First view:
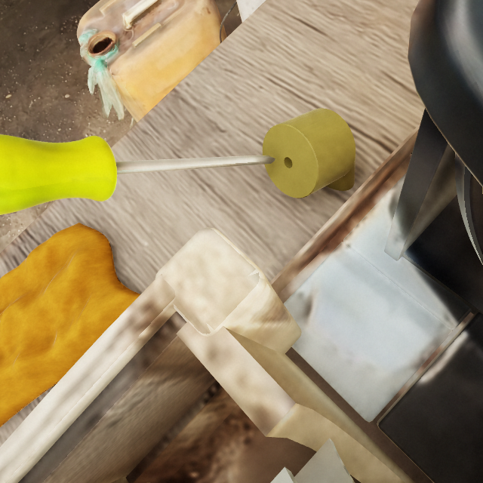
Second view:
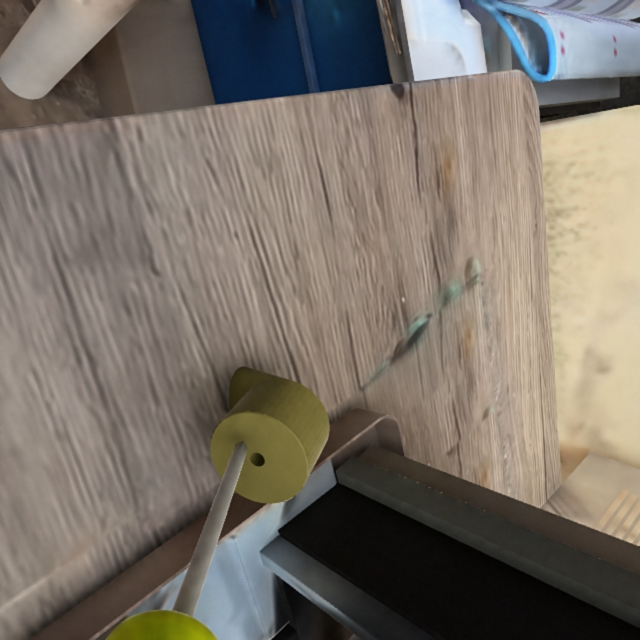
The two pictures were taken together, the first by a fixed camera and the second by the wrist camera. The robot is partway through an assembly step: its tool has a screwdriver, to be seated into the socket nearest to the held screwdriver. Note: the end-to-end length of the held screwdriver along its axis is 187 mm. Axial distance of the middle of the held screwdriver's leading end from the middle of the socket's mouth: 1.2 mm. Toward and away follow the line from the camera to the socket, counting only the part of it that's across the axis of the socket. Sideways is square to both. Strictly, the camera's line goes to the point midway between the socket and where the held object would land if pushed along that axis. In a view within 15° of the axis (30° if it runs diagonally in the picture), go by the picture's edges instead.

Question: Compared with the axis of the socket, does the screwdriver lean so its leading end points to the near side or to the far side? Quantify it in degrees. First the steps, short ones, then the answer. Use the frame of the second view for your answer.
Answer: If it were straight, the screwdriver would be seen about 41° from end-on
It's seen about 26° from end-on
Its rear end leans 41 - 26 = 15° to the near side, so its leading end points to the far side
Answer: 15° to the far side
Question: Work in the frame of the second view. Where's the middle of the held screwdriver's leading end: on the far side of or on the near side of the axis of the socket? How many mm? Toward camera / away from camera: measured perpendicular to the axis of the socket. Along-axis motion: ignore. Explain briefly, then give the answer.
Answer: The second view: leading end at [243, 442], socket at [257, 459]
The first view: leading end at [274, 159], socket at [288, 162]
Let g be the gap along the axis, d the offset away from the second view's camera, and s the offset to the right in the second view
s ≈ -8.4 mm
In the second view it looks -2.2 mm out along the axis: 0.66 g + 0.75 d + 0.02 s = -2.2
In the first view it looks -4.9 mm across the axis (down is positive): 0.99 d + 0.15 s = -4.9
Solving: g = 1.1 mm, d = -3.7 mm
Answer: 3.7 mm to the near side
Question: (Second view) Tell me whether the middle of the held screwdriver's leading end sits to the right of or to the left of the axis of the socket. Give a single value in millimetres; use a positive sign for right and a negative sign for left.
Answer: -8.4
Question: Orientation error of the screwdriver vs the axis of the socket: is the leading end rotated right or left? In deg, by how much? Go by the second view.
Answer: 9° left
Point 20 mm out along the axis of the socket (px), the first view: [260, 175]
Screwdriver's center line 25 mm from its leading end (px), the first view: [241, 160]
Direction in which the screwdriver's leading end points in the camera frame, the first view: [0.72, -0.17, 0.67]
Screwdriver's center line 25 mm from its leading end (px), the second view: [232, 474]
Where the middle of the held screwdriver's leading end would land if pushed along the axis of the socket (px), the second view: [244, 440]
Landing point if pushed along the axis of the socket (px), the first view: [276, 158]
